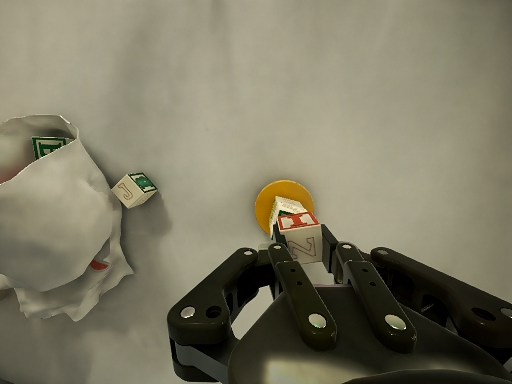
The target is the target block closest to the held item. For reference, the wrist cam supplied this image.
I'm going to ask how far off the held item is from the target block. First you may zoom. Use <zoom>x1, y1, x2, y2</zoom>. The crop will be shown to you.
<zoom>260, 170, 360, 270</zoom>
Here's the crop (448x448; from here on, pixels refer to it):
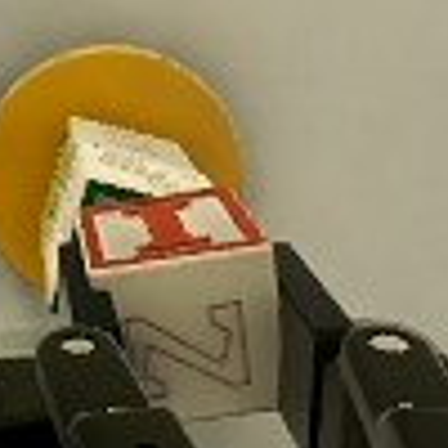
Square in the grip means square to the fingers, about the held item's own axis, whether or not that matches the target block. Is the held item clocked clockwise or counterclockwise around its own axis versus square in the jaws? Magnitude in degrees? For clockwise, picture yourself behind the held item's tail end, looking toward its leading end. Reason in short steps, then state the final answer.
Across its leading end, its midline runs from [85, 278] to [237, 255]
Square in the fingers, that would run from [84, 267] to [237, 266]
So it's rolled about 9° counterclockwise
Answer: 9° counterclockwise
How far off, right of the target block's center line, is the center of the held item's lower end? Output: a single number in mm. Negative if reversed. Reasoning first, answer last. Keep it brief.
Leading end at [160, 267], target block at [138, 264]
Gap along the axis ≈ 1.3 mm
Pushed straight on, it lands at [160, 264]
Its miss has a component of 20.2 px right
Scale that way ≈ 5.04 px/mm
Offset = 20.2 / 5.04 = 4.0 mm
Answer: 4.0
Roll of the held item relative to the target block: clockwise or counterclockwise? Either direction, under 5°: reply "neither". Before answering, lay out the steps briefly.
Across its leading end, its midline runs from [85, 278] to [237, 255]
Matched to the target block, that would run from [87, 248] to [234, 285]
So it's rolled about 24° counterclockwise
Answer: counterclockwise
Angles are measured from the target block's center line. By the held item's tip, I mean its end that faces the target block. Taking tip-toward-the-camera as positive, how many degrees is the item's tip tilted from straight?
3 degrees
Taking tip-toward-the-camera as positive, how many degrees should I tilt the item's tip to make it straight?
-3 degrees
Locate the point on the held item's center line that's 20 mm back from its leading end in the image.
[180, 313]
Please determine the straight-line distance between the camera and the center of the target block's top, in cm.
18.3 cm
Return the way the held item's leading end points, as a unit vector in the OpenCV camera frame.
[0.03, -0.23, 0.97]
